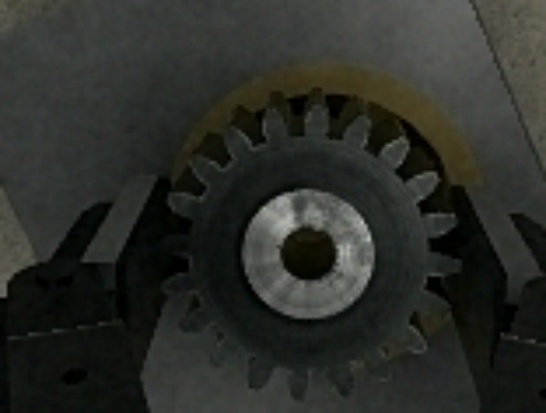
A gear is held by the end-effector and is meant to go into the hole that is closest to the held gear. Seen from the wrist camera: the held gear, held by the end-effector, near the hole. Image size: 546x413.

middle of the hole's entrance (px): (324, 221)
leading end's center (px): (308, 218)
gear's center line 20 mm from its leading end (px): (308, 254)
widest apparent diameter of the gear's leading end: 268 px
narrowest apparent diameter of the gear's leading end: 259 px
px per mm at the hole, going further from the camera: 4.9
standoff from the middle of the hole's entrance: 4.5 mm
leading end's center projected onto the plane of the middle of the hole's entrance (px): (309, 209)
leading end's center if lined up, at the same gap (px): (325, 230)
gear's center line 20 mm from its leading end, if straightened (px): (307, 264)
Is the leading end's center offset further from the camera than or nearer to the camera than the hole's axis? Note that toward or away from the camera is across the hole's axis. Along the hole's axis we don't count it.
nearer
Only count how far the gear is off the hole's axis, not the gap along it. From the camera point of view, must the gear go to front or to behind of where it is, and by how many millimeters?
To behind, 2.2 mm
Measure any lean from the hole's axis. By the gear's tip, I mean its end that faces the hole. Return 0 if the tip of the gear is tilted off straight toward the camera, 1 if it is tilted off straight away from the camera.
1
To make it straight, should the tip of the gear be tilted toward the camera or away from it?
The tip should be tilted 5° toward the camera.
